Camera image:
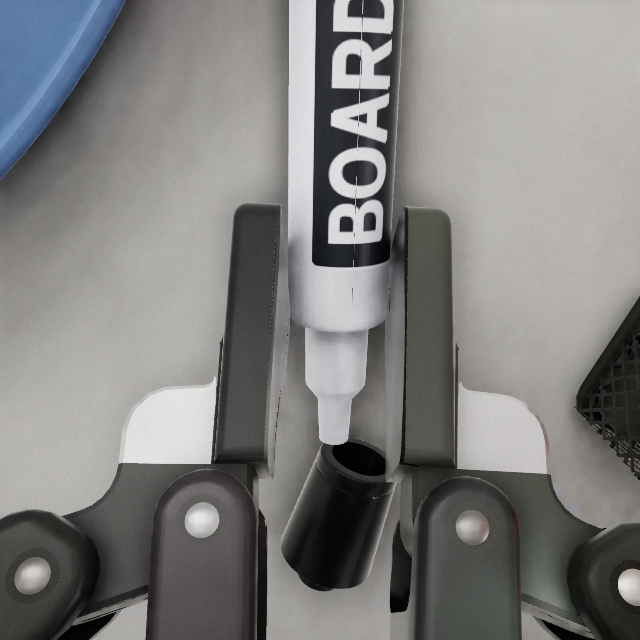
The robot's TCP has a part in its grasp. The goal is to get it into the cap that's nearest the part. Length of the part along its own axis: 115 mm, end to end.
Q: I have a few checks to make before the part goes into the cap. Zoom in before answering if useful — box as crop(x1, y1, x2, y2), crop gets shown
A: crop(200, 250, 450, 500)
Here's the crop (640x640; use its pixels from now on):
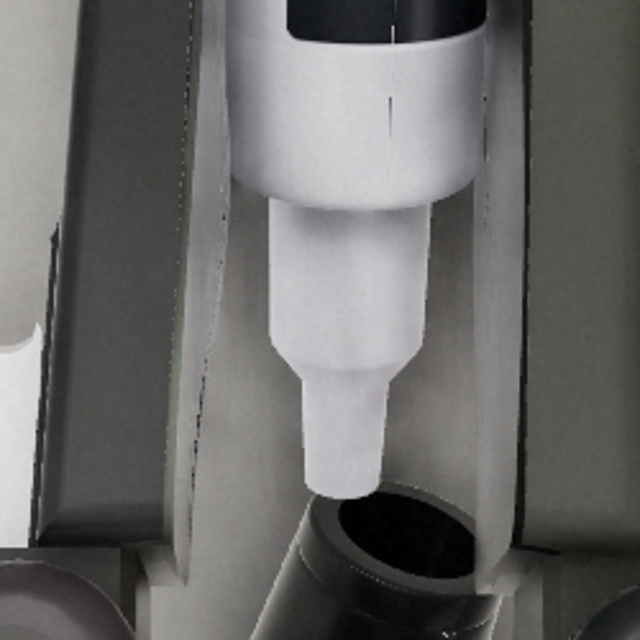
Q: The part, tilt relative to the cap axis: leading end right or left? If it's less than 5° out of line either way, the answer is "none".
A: right
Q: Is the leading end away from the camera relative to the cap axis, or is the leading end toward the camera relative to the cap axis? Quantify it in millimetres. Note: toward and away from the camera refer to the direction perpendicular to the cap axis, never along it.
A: toward, 4 mm
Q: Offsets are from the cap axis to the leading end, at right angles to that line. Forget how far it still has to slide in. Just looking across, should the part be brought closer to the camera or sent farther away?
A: farther away
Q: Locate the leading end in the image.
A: [341, 493]
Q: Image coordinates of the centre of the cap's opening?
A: [410, 534]
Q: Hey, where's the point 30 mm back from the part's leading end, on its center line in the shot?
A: [353, 83]
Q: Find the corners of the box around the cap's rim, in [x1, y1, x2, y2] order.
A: [338, 491, 481, 579]
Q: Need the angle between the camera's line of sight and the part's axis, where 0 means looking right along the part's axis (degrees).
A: 60.8°
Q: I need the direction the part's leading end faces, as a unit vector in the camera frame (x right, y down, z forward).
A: [-0.02, 0.94, 0.33]
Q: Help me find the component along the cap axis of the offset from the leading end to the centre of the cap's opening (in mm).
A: 3 mm
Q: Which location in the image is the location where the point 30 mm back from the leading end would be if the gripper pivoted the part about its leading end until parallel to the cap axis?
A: [476, 102]
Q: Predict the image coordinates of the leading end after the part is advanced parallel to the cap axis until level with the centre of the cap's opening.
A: [328, 531]
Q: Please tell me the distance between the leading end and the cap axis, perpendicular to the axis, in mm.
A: 7 mm
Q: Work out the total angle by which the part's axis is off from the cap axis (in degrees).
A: 15.5°
